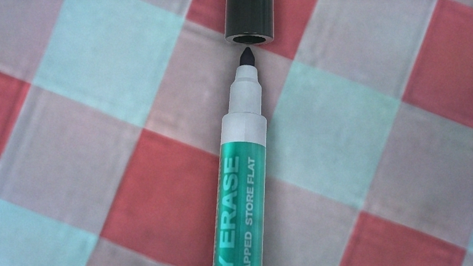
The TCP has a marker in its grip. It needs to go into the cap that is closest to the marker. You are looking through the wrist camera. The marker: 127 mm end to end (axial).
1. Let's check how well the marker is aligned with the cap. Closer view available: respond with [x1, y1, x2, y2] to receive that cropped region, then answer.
[200, 10, 310, 120]
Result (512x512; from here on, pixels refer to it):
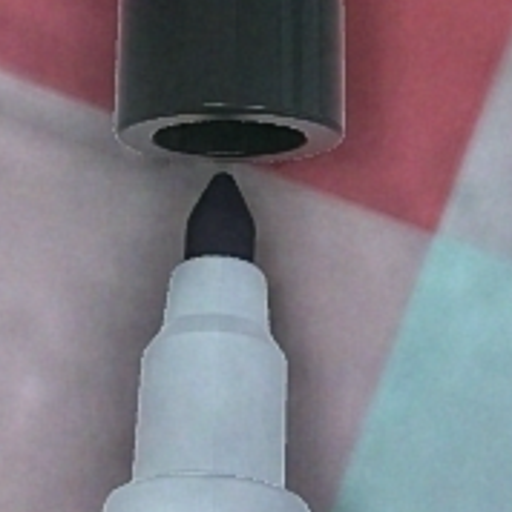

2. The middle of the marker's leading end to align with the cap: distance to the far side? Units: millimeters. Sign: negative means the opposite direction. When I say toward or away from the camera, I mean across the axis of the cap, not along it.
-7

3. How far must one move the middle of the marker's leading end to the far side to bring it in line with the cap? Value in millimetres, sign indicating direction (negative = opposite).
-7

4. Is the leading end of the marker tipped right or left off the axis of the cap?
Right

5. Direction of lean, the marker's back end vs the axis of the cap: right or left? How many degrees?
Left, 2°

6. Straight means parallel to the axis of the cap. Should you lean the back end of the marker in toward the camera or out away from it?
away

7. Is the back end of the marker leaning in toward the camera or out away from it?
toward

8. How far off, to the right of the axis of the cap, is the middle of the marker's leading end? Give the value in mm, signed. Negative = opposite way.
0

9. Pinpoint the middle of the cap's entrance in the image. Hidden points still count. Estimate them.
(229, 139)

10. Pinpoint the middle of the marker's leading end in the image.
(223, 175)

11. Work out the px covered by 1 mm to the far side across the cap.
3.2

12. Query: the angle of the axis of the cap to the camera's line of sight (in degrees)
77°

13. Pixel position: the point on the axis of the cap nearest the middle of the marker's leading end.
(228, 154)

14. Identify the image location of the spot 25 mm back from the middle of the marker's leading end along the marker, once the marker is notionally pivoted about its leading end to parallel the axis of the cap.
(217, 508)

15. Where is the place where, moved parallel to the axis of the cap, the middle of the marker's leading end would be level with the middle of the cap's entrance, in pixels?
(223, 160)

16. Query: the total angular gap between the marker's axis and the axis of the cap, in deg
16°
